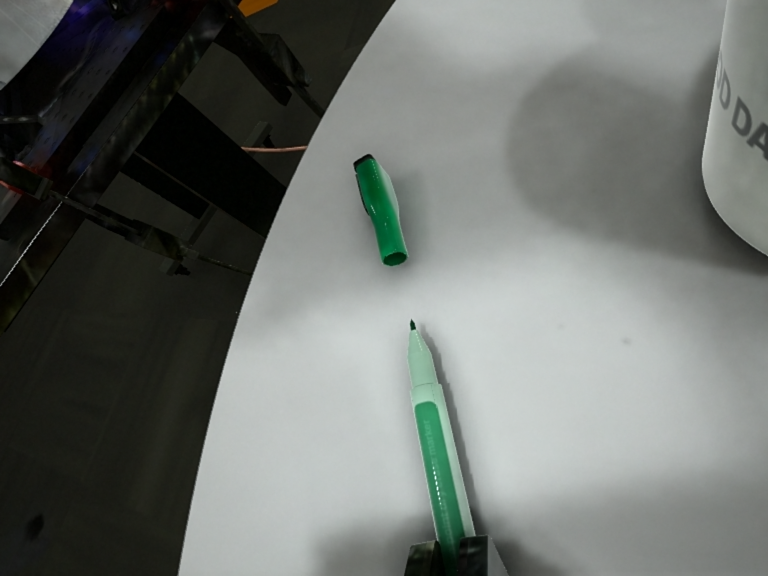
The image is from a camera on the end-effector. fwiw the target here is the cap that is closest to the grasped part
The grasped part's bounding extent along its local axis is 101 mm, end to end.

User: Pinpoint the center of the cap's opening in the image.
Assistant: [394, 259]
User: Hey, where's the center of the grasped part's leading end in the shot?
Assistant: [411, 318]
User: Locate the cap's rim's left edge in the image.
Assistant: [383, 262]
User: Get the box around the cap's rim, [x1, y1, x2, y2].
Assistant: [383, 252, 406, 265]
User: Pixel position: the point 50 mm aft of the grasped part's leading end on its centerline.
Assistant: [443, 474]
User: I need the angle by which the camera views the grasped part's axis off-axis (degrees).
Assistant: 66°
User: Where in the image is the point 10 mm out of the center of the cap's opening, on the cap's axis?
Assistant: [400, 281]
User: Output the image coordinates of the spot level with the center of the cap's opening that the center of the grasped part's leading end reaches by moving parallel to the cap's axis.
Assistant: [395, 259]
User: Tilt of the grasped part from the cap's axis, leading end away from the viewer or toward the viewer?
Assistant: Away
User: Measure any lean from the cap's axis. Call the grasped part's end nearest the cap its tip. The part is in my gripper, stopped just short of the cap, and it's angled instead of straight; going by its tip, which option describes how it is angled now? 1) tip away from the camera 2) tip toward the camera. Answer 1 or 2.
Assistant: 1
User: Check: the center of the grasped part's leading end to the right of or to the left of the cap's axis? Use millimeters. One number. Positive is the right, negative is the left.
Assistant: 0.2
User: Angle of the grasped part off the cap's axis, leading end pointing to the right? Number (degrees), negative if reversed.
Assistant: 3
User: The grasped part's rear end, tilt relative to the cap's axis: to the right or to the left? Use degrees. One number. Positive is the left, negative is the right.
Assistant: 3
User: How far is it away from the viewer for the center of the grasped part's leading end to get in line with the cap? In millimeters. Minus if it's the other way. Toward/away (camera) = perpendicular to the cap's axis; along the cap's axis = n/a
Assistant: -0.7
